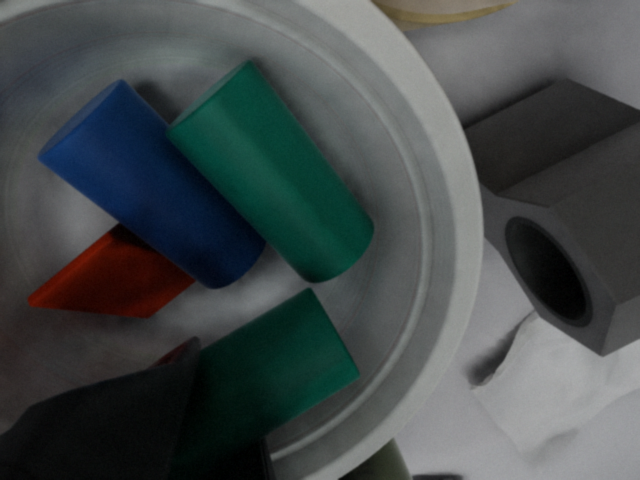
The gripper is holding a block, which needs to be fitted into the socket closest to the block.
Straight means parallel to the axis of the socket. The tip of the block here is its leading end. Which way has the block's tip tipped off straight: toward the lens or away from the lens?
Away from the lens, by 5°.
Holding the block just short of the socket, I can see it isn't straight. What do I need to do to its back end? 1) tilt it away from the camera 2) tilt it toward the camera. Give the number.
1
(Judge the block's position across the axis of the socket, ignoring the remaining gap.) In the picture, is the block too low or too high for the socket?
It's too high in the picture.
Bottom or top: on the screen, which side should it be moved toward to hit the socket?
bottom
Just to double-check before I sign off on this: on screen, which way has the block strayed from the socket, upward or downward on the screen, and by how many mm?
Upward, 12 mm
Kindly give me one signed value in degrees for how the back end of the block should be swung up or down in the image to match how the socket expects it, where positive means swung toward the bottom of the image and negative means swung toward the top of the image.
-4°
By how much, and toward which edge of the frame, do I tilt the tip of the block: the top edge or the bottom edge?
4° toward the bottom edge
